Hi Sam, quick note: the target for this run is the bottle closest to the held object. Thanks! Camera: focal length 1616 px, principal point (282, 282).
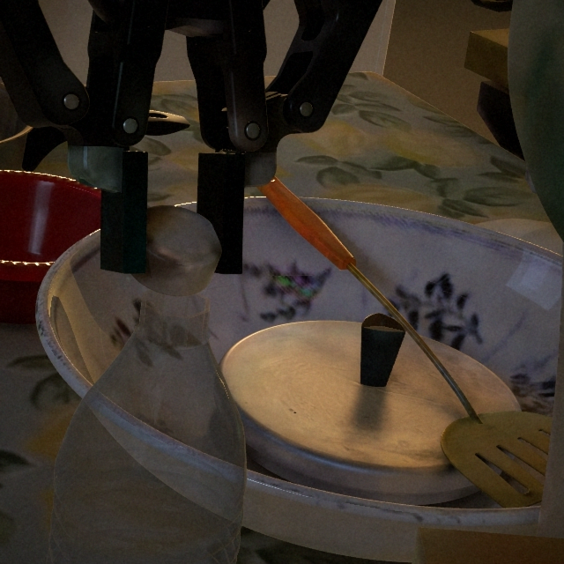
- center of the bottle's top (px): (175, 301)
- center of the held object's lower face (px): (167, 266)
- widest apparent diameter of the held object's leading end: 92 px
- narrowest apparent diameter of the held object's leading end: 58 px
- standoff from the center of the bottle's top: 14 mm
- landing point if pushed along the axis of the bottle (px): (162, 306)
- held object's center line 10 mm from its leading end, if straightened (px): (170, 237)

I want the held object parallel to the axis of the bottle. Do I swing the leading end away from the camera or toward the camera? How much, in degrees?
15.9° toward

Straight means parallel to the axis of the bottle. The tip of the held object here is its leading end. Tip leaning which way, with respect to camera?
Away from the camera.

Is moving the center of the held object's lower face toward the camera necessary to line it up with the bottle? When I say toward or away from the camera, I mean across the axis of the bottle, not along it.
no
